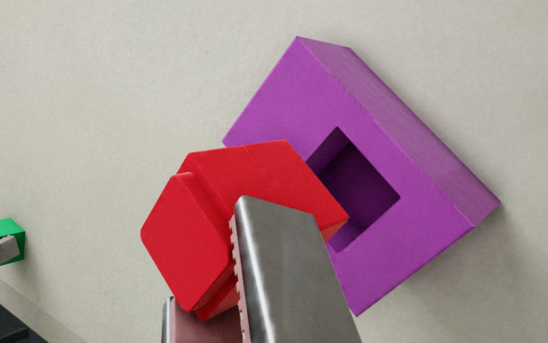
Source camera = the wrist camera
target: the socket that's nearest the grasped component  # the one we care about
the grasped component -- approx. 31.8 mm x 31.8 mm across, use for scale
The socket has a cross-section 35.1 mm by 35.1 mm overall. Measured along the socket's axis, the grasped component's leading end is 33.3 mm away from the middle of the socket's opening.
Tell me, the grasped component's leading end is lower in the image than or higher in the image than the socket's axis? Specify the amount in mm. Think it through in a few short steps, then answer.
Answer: Leading end at (288, 208), socket at (337, 191)
Gap along the axis ≈ 33.3 mm
Pushed straight in, it lands at (338, 192)
Its miss has a component of 0.9 px down in the image
Scale that way ≈ 2.66 px/mm
Offset = 0.9 / 2.66 = 0.3 mm
So: Lower, 0.3 mm
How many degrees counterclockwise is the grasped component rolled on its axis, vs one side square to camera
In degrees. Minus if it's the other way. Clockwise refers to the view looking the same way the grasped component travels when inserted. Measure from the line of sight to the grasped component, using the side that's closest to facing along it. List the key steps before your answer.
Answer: Across its leading end, its midline runs from (260, 171) to (319, 248)
Square to the camera, that would run from (273, 161) to (304, 257)
So it's rolled about 25° counterclockwise
So: 25
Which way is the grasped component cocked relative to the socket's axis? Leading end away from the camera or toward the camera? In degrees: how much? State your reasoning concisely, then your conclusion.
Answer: If it were straight, the grasped component would be seen about 36° from end-on
It's seen about 41° from end-on
Its back end leans 41 - 36 = 5° away from the camera, so its leading end points toward the camera
So: Toward, 5°
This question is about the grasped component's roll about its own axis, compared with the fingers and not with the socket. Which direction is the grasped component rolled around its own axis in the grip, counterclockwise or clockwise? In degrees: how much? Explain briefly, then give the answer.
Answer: Across its leading end, its midline runs from (260, 171) to (319, 248)
Square in the fingers, that would run from (260, 172) to (320, 248)
So it's rolled about 1° clockwise
So: Clockwise, 1°
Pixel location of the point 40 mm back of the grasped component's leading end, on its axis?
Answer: (190, 241)
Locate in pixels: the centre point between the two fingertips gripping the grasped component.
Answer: (234, 269)
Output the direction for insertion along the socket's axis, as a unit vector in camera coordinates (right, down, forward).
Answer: [0.59, -0.12, 0.80]
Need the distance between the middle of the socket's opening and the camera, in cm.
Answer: 17.1 cm
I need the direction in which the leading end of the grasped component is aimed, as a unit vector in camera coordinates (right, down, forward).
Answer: [0.64, -0.14, 0.75]
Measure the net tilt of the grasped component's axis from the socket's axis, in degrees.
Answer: 4°
